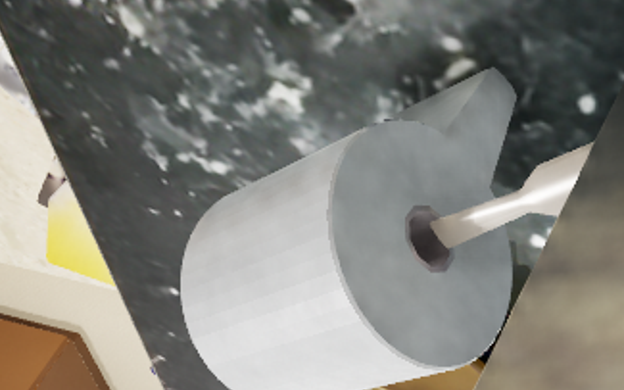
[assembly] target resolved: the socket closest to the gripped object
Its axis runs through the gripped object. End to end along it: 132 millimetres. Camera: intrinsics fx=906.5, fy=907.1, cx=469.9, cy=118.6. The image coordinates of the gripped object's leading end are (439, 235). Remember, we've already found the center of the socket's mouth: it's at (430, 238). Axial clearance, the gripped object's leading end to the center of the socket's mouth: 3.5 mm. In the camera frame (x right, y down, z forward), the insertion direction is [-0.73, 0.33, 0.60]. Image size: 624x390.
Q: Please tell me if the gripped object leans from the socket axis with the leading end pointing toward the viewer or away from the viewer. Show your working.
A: Leading end at (439, 235)
20 mm back along its center line: (534, 197)
If it were straight, that would be at (529, 203)
The difference has a component of 7.2 px away from the viewer
At about 3.61 px/mm, that's 7.2 / 3.61 = 2.0 mm
Its tail end leans asin(2.0 / 20) = 6° that way, so its leading end points toward the viewer
=> toward
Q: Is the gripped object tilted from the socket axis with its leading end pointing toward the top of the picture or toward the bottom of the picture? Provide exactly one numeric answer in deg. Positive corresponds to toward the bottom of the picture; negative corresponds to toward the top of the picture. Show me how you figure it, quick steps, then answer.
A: Leading end at (439, 235)
20 mm back along its center line: (534, 197)
If it were straight, that would be at (529, 203)
The difference has a component of 4.1 px toward the top of the picture
At about 6.36 px/mm, that's 4.1 / 6.36 = 0.6 mm
Its tail end leans asin(0.6 / 20) = 2° that way, so its leading end points toward the bottom of the picture
=> 2
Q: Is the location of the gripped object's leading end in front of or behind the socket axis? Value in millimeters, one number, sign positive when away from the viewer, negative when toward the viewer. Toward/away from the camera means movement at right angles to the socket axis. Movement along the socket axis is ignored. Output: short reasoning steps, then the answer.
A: Leading end at (439, 235), socket at (430, 238)
Gap along the axis ≈ 3.5 mm
Pushed straight in, it lands at (424, 240)
Its miss has a component of 5.9 px toward the viewer
Scale that way ≈ 3.87 px/mm
Offset = 5.9 / 3.87 = 1.5 mm
=> -1.5
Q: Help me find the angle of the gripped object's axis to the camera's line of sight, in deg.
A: 55°
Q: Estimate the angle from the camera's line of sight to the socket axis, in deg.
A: 48°
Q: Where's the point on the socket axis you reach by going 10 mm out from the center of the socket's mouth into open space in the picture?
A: (472, 223)
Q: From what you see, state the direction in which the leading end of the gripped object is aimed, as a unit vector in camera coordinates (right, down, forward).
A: [-0.78, 0.37, 0.51]
